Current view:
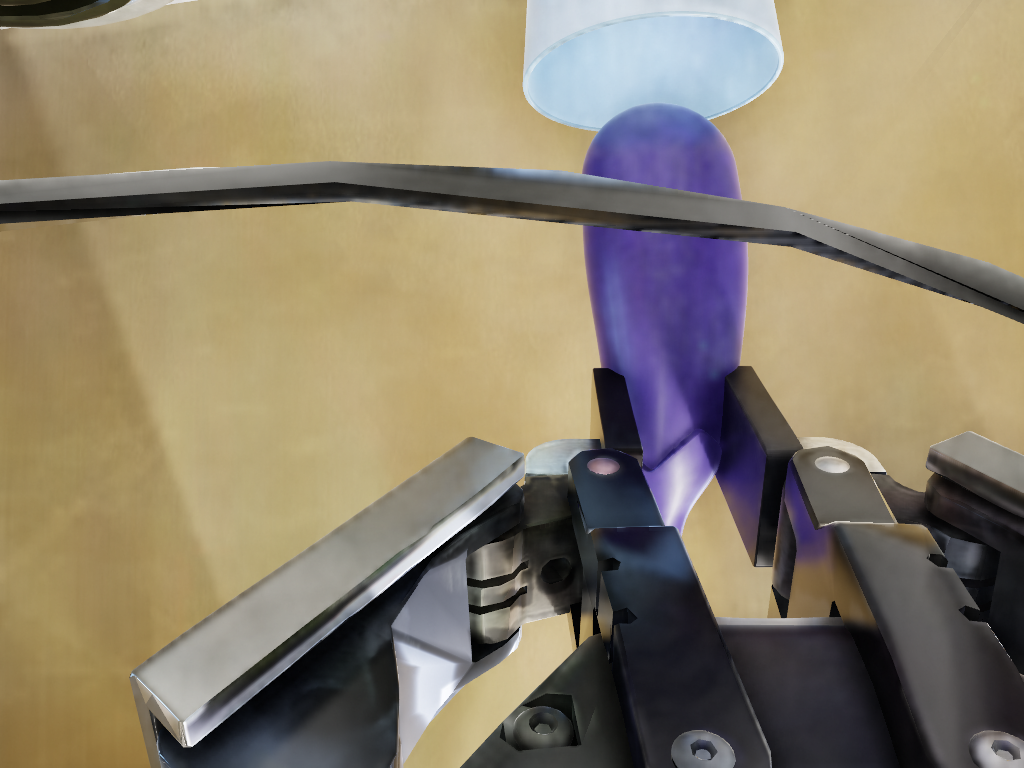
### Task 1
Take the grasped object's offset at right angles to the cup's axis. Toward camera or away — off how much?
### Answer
7 mm away from the camera.
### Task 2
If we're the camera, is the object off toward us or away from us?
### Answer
away from us
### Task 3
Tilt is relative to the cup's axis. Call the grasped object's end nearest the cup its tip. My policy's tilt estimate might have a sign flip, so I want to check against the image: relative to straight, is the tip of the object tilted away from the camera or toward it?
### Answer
The tip is tilted toward the camera.
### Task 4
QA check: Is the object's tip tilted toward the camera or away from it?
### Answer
The tip is tilted 5.3° toward the camera.
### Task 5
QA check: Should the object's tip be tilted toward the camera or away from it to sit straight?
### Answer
The tip should be tilted 5.3° away from the camera.
